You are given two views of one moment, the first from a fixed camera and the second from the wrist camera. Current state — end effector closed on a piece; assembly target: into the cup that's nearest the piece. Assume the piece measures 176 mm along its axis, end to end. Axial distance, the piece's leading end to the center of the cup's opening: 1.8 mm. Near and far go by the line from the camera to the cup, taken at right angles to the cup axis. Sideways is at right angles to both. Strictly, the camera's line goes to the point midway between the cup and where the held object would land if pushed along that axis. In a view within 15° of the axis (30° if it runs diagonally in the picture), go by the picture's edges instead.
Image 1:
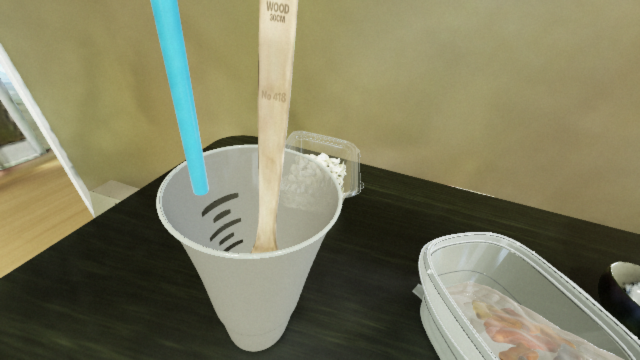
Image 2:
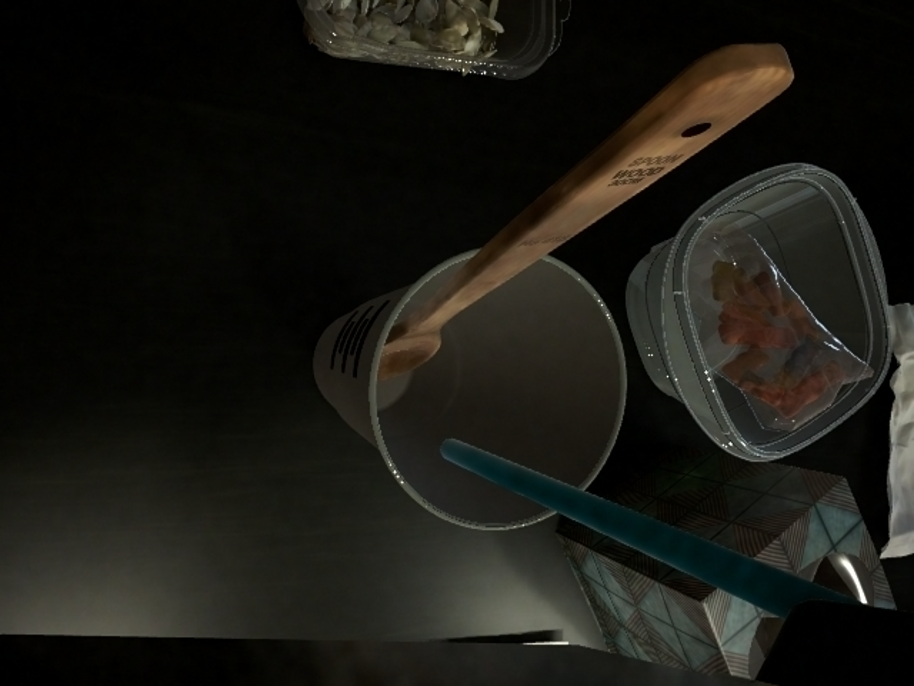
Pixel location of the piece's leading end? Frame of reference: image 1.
(201, 191)

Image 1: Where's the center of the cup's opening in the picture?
(258, 183)

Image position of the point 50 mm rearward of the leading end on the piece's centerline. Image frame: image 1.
(181, 90)

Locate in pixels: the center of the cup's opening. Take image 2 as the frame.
(509, 389)

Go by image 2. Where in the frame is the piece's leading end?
(449, 448)

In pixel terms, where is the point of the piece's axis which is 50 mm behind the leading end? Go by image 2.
(525, 481)

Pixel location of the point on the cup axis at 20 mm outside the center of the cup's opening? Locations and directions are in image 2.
(538, 394)

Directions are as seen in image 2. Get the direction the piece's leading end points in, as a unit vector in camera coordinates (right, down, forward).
[-0.41, -0.04, 0.91]

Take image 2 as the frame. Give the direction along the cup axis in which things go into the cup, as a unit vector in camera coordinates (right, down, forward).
[-0.40, -0.03, 0.91]

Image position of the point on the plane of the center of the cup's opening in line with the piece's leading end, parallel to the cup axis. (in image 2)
(447, 447)

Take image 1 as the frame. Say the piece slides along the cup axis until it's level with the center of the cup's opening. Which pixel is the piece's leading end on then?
(202, 194)

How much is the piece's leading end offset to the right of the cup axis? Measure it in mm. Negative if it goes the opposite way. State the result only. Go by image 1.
-29.1

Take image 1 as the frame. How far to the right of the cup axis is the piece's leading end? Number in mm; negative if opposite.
-29.1

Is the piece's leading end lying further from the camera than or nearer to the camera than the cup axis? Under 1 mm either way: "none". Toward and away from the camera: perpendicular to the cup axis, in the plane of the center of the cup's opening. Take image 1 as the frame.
Nearer

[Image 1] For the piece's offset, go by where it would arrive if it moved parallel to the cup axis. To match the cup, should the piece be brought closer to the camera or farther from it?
Farther

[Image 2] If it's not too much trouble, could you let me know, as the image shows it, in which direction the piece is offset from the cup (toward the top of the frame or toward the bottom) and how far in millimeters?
Toward the bottom of the frame, 24.5 mm
